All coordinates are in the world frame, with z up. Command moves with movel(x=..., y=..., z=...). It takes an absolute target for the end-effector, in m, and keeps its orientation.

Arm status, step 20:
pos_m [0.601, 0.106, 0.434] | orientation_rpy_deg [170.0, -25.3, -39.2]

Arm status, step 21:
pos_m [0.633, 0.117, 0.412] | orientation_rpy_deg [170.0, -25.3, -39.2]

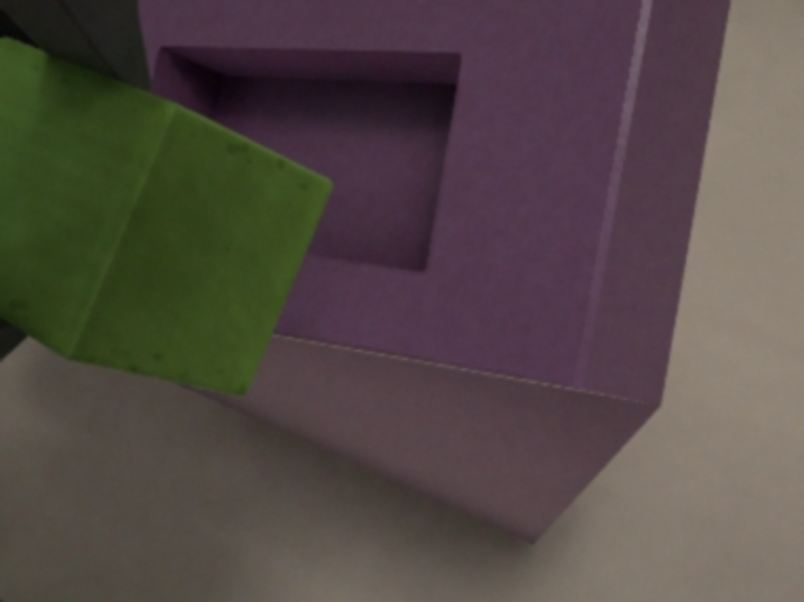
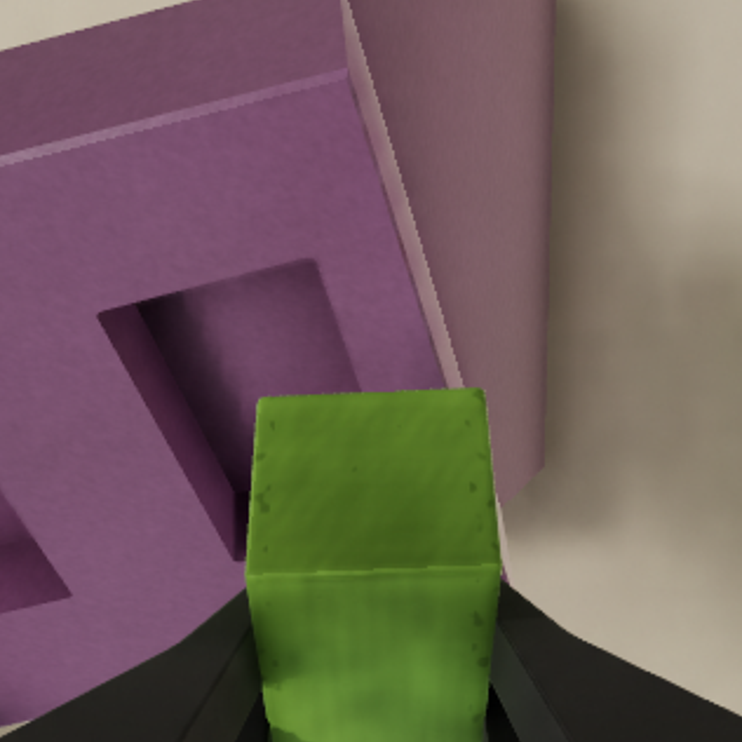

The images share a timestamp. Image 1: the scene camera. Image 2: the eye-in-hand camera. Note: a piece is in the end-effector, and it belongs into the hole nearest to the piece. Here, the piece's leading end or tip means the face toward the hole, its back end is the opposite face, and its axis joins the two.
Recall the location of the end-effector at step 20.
[0.601, 0.106, 0.434]

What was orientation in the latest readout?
[170.0, -25.3, -39.2]
